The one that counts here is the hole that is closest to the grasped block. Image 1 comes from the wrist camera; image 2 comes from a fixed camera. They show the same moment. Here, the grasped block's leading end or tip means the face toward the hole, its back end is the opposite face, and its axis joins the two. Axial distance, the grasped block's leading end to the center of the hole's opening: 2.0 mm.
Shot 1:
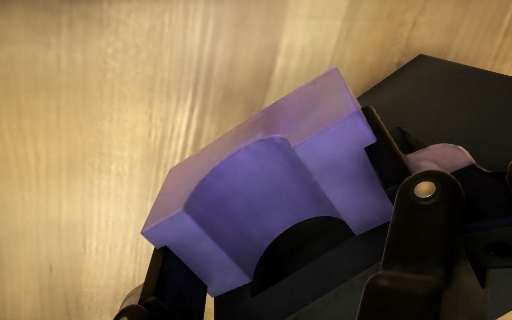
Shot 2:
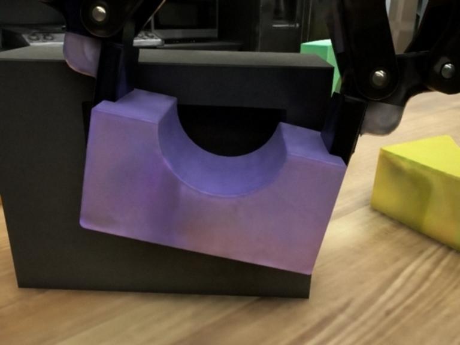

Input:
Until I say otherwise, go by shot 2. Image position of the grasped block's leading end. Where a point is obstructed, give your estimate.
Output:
[215, 158]
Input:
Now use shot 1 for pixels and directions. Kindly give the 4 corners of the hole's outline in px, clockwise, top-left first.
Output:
[242, 229], [397, 125], [461, 168], [251, 300]
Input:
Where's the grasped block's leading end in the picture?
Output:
[300, 219]
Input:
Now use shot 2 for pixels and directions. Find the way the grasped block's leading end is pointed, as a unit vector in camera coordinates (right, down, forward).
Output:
[0.04, -0.35, 0.93]
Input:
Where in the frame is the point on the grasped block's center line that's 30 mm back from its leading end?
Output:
[207, 188]
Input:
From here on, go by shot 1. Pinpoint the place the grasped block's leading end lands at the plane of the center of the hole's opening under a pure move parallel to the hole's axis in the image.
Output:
[303, 223]
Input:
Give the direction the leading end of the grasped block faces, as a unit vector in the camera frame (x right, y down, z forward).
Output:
[0.57, 0.72, 0.40]
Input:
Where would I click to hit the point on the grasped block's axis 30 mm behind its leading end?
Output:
[254, 160]
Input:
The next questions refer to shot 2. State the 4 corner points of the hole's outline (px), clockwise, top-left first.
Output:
[80, 100], [287, 106], [280, 205], [90, 199]
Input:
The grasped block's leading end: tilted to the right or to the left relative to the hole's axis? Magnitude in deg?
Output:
Right, 1°
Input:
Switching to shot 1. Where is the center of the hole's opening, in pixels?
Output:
[331, 204]
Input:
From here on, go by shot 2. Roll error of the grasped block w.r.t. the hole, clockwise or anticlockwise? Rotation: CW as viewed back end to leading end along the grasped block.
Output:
Clockwise
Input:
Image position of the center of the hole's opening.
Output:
[184, 155]
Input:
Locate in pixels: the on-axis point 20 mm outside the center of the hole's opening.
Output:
[176, 174]
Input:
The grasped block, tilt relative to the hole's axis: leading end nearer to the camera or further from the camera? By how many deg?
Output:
Further, 1°
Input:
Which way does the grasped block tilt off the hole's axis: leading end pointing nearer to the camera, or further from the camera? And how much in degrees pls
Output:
Further, 1°
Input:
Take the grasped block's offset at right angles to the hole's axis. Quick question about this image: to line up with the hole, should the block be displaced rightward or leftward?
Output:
It should be displaced leftward.
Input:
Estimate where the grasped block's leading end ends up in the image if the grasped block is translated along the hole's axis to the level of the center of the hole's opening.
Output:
[215, 156]
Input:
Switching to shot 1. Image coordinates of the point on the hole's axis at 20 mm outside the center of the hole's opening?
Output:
[302, 165]
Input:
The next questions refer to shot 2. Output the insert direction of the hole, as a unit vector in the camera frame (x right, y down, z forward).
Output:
[0.03, -0.37, 0.93]
